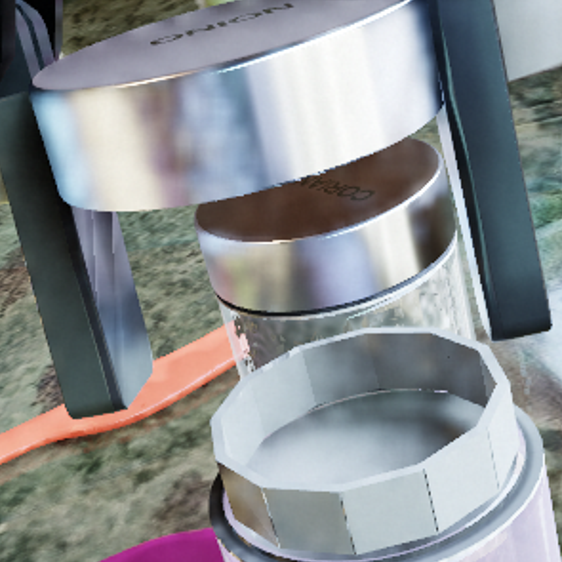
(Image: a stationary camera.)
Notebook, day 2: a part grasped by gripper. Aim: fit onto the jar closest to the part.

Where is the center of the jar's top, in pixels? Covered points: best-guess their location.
[353, 401]
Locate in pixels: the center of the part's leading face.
[249, 141]
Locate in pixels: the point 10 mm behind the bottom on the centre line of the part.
[227, 51]
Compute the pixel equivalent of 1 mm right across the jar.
8.1
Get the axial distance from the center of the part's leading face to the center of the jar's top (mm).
36 mm
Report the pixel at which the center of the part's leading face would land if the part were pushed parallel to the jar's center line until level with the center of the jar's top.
[320, 413]
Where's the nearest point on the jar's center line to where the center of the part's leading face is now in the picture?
[286, 128]
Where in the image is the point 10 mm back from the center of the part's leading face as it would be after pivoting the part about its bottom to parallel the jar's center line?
[226, 54]
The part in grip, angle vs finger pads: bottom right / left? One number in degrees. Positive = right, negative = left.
0
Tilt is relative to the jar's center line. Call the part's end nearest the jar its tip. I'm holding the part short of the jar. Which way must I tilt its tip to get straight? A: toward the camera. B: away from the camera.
B
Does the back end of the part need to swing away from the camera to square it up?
No
